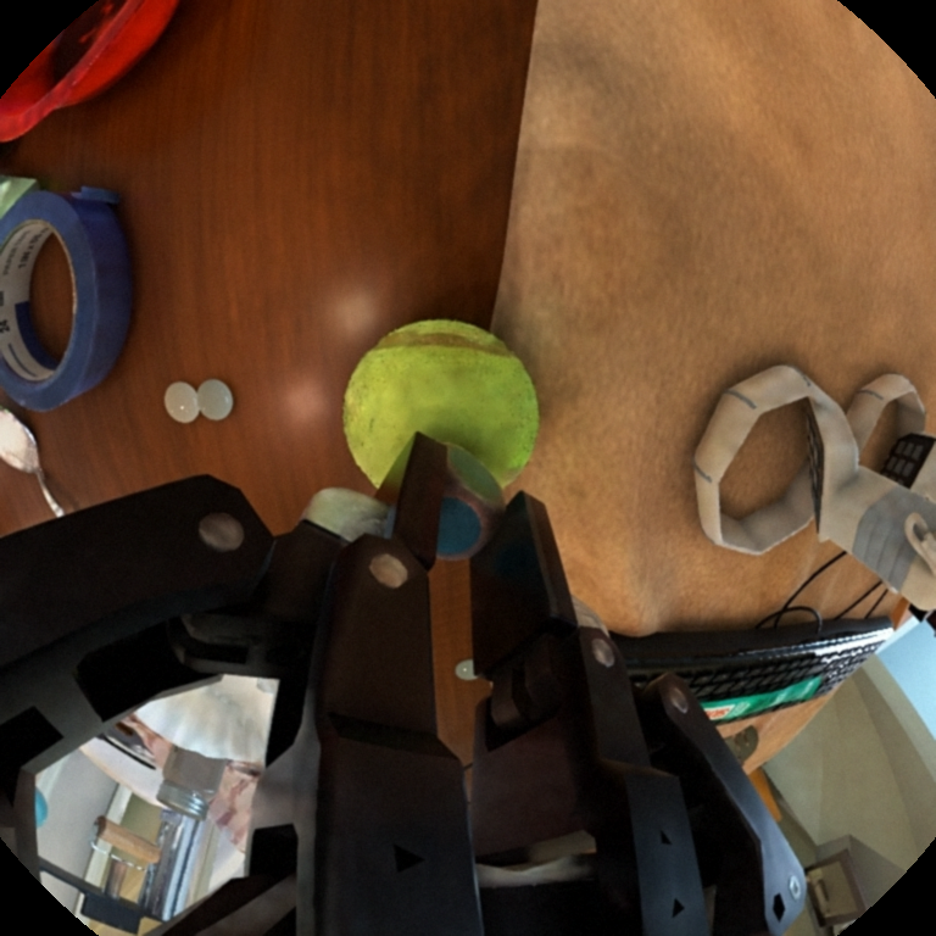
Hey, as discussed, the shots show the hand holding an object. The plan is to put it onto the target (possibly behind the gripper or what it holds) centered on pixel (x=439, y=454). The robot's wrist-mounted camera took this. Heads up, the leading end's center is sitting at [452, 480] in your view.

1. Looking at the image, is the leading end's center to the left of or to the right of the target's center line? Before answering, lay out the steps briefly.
Leading end at [452, 480], target at [439, 454]
Gap along the axis ≈ 5.2 mm
Pushed straight on, it lands at [452, 471]
Its miss has a component of 13.5 px to the right
Scale that way ≈ 3.8 px/mm
Offset = 13.5 / 3.8 = 3.6 mm
Answer: Right

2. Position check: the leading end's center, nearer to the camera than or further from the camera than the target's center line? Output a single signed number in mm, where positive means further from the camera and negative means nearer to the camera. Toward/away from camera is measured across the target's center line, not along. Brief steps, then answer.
Leading end at [452, 480], target at [439, 454]
Gap along the axis ≈ 5.2 mm
Pushed straight on, it lands at [452, 471]
Its miss has a component of 16.9 px further from the camera
Scale that way ≈ 3.43 px/mm
Offset = 16.9 / 3.43 = 4.9 mm
Answer: +4.9

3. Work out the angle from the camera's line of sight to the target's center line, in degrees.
24

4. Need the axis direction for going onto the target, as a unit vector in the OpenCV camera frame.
[-0.03, -0.44, 0.90]

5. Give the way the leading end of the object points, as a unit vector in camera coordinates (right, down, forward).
[-0.04, -0.45, 0.89]

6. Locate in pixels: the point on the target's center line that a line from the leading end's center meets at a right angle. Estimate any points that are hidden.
[438, 462]
